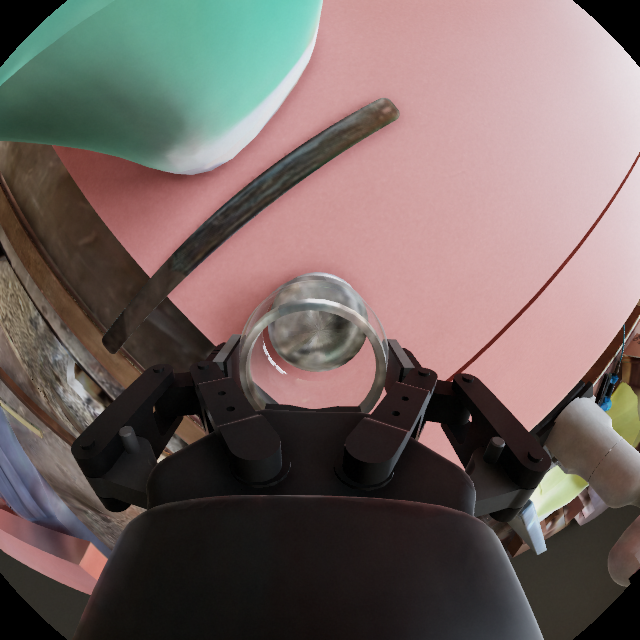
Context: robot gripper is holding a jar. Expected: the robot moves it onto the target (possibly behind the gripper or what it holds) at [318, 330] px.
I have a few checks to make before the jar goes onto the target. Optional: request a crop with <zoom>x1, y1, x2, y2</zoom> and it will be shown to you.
<zoom>230, 250, 400, 420</zoom>
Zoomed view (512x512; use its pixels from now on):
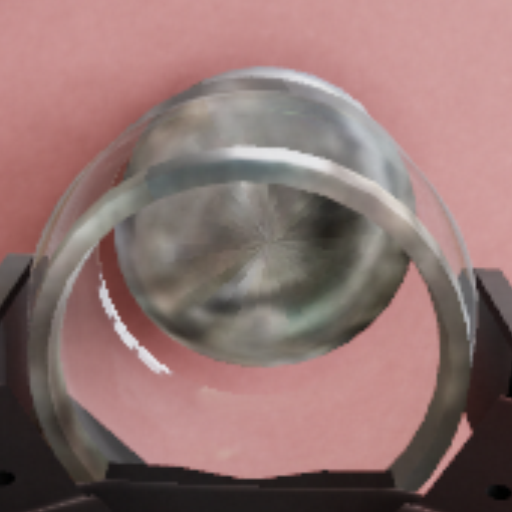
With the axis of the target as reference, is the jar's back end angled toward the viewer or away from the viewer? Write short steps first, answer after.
Leading end at x=256, y=252
50 mm back along its center line: x=250, y=346
If it were straight, that would be at x=271, y=368
The difference has a component of 24.1 px toward the viewer
At about 5.48 px/mm, that's 24.1 / 5.48 = 4.4 mm
Its back end leans asin(4.4 / 50) = 5° that way, so its leading end points away from the viewer
=> Toward
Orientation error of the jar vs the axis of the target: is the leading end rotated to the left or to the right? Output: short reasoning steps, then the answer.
Leading end at x=256, y=252
50 mm back along its center line: x=250, y=346
If it were straight, that would be at x=271, y=368
The difference has a component of 17.7 px to the left
At about 6.29 px/mm, that's 17.7 / 6.29 = 2.8 mm
Its back end leans asin(2.8 / 50) = 3° that way, so its leading end points to the right
=> Right
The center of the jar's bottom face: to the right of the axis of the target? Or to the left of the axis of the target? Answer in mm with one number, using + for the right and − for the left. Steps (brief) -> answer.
Leading end at x=256, y=252, target at x=267, y=241
Gap along the axis ≈ 6.5 mm
Pushed straight on, it lands at x=254, y=241
Its miss has a component of 13.1 px to the left
Scale that way ≈ 4.52 px/mm
Offset = 13.1 / 4.52 = 2.9 mm
=> -2.9
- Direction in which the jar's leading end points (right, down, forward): [0.00, -0.25, 0.97]
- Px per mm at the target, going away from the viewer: 4.2
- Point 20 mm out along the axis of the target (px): x=274, y=276
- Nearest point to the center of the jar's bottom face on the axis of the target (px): x=269, y=251
